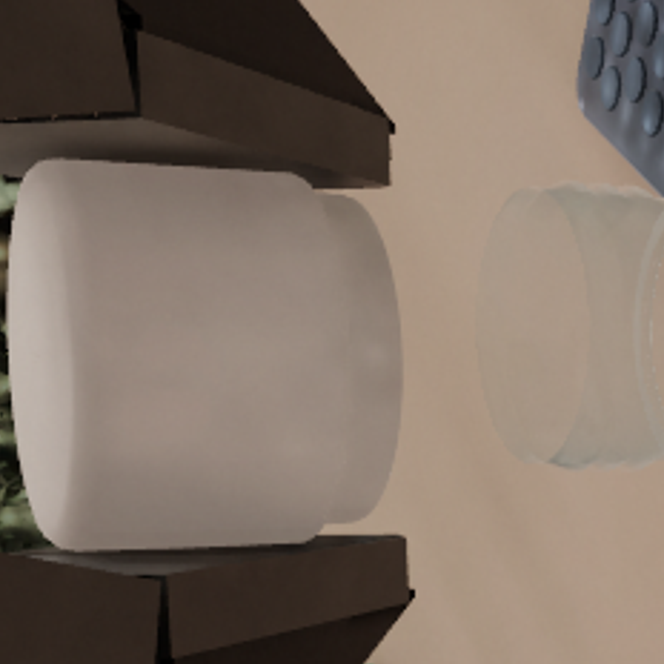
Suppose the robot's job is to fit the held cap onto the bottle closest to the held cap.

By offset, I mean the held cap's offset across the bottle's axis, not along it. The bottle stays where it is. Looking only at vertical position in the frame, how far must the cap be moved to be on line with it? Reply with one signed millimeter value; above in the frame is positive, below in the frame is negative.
+3.2 mm
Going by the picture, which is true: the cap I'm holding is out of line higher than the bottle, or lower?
lower
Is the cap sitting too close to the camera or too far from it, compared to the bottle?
Too far
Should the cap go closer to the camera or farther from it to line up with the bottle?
Closer
